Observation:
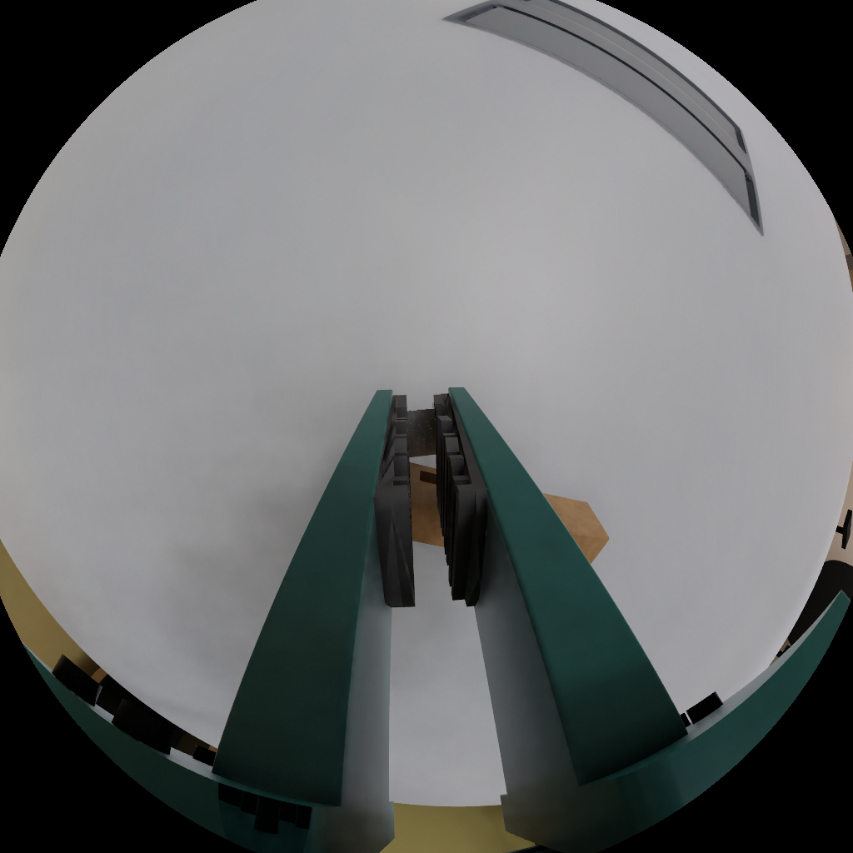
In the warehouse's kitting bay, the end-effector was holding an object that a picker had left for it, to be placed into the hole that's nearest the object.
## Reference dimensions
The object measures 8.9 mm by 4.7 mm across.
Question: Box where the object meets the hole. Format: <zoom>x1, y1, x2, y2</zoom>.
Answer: <zoom>340, 370, 490, 520</zoom>
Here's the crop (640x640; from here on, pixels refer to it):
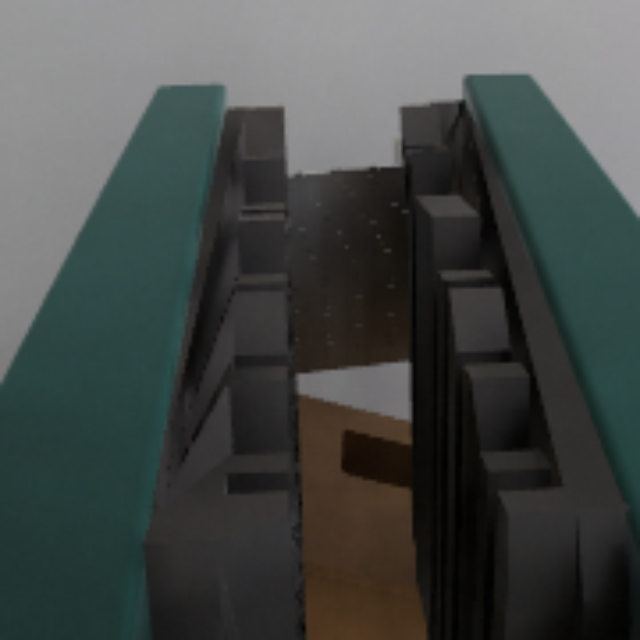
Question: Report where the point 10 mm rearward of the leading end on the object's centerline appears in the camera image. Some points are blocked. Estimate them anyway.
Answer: (337, 209)
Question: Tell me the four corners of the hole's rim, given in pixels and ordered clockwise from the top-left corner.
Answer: (343, 428), (476, 460), (480, 505), (340, 472)
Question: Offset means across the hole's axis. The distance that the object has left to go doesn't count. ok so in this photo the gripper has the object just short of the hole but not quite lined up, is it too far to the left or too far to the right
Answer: too far to the left
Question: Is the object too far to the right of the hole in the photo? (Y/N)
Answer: N
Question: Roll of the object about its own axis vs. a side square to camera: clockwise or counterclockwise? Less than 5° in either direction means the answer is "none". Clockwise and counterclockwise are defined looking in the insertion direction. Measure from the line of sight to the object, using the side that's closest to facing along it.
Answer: counterclockwise
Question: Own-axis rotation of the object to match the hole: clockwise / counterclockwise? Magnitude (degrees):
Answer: 12° clockwise
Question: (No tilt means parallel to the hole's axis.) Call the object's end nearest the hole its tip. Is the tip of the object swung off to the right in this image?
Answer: Yes.
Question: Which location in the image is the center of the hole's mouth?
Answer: (410, 466)
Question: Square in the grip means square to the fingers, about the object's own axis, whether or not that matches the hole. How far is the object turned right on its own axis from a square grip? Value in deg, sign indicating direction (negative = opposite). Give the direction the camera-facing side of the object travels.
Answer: 9
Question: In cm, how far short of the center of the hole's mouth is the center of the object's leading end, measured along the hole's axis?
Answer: 0.8 cm
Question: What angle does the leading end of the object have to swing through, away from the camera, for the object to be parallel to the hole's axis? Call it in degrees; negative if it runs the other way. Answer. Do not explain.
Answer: -4
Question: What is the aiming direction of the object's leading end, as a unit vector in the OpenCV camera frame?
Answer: [0.02, 0.91, 0.42]
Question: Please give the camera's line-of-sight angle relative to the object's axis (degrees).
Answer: 61
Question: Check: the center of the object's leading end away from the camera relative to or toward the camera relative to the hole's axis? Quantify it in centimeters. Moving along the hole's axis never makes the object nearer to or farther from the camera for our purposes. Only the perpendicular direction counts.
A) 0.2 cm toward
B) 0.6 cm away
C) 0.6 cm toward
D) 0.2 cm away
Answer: A
